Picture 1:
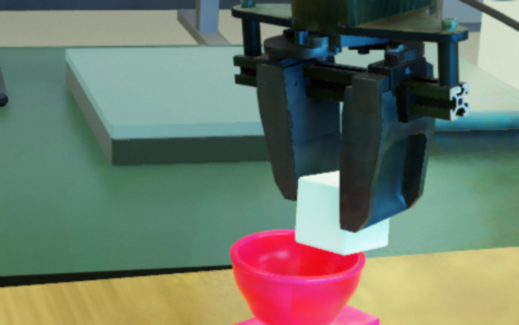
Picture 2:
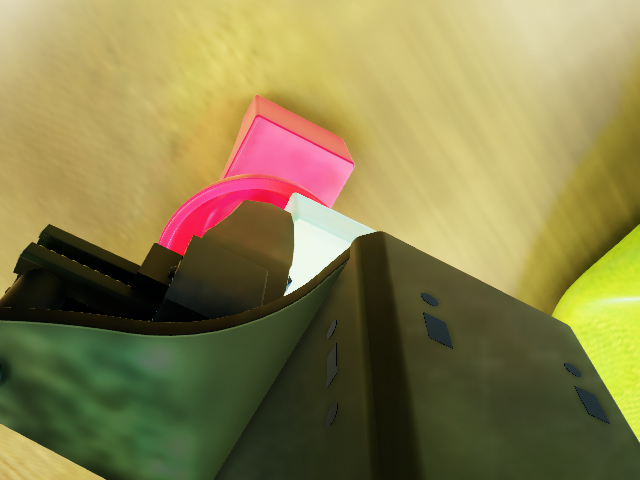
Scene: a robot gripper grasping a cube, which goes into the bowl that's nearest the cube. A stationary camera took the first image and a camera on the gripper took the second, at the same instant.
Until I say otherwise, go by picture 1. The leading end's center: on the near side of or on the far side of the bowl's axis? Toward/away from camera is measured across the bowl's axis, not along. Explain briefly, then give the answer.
Picture 1: leading end at (341, 244), bowl at (297, 253)
Picture 2: leading end at (315, 256), bowl at (255, 274)
Let g be the gap along the axis, d the offset away from picture 1's camera, and s the offset to the right in picture 1
s ≈ 14.8 mm
In picture 1 it looks 3.8 mm out along the axis: 0.93 g + 0.36 d - 0.01 s = 3.8
In picture 2 it looks -3.7 mm out along the axis: 0.44 g - 0.87 d - 0.23 s = -3.7
Solving: g = 3.4 mm, d = 2.1 mm
Answer: Far side

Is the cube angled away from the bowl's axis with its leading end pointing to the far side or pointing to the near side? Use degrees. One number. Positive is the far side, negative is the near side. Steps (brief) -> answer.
If it were straight, the cube would be seen about 69° from end-on
It's seen about 76° from end-on
Its rear end leans 76 - 69 = 7° to the far side, so its leading end points to the near side
Answer: -7

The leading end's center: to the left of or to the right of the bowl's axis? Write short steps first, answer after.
Leading end at (341, 244), bowl at (297, 253)
Gap along the axis ≈ 3.4 mm
Pushed straight in, it lands at (340, 253)
Its miss has a component of 42.7 px right
Scale that way ≈ 2.88 px/mm
Offset = 42.7 / 2.88 = 14.8 mm
Answer: Right
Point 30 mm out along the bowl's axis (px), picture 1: (302, 170)
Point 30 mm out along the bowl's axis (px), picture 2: (256, 341)
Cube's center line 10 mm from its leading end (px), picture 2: (317, 270)
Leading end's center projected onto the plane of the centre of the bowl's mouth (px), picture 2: (314, 250)

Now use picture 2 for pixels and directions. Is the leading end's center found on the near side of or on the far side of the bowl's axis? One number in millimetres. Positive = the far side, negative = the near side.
-4.4

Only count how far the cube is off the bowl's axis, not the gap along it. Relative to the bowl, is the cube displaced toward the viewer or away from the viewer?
Toward the viewer

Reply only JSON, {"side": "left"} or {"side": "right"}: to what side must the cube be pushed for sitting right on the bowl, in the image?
{"side": "left"}

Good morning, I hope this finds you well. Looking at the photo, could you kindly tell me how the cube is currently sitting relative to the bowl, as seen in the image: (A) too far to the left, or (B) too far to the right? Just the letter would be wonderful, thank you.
B
